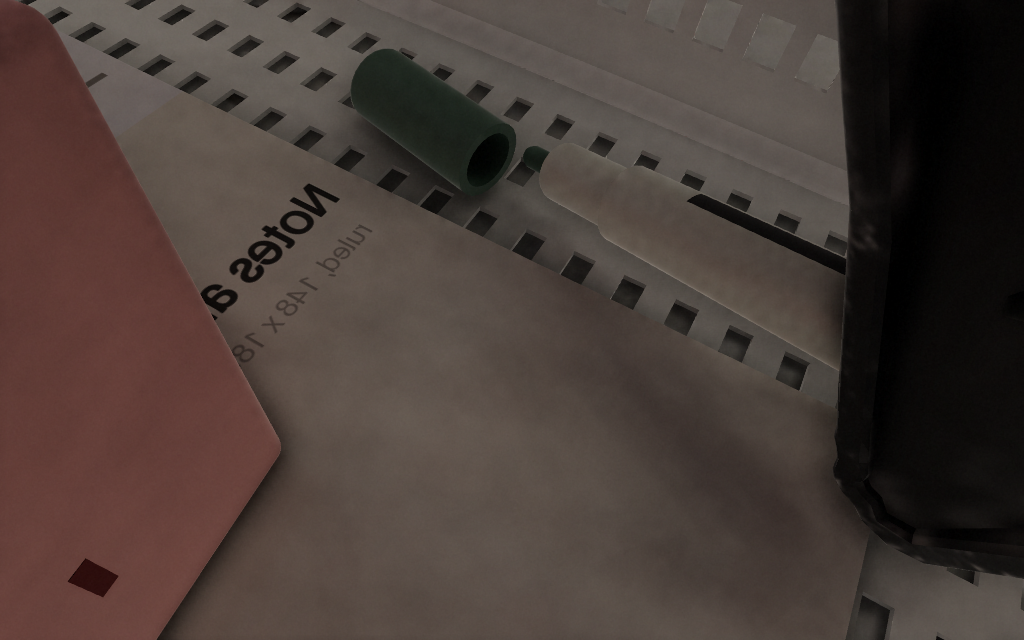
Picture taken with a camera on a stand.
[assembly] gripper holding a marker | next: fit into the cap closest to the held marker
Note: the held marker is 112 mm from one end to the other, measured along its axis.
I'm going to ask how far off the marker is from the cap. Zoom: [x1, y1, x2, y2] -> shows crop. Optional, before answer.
[420, 30, 690, 300]
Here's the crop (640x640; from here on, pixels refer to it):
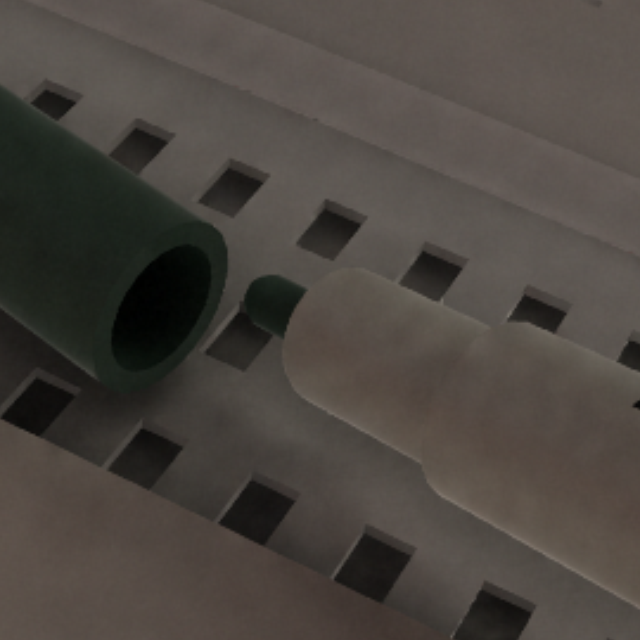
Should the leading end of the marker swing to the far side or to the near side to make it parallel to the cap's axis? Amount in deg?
near side, 14.7°
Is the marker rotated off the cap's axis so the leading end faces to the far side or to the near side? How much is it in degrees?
far side, 14.7°
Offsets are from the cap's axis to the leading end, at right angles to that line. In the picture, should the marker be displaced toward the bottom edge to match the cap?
Yes
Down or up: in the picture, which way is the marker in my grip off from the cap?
up
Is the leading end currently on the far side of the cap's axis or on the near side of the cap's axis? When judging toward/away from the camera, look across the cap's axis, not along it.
far side
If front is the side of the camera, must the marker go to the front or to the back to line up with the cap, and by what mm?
To the front, 4.5 mm.
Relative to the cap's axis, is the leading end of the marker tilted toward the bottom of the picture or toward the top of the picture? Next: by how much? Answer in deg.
down, 4.8°
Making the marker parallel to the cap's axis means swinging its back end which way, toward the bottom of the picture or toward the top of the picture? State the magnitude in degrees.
down, 4.8°
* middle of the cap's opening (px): [162, 309]
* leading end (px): [255, 294]
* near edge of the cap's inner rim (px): [128, 288]
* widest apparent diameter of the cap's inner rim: 143 px
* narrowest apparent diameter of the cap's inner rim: 75 px
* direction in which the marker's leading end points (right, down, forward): [-0.63, -0.48, 0.61]
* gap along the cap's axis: 3.2 mm
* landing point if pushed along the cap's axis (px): [224, 273]
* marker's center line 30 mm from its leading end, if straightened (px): [583, 516]
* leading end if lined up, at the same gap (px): [193, 331]
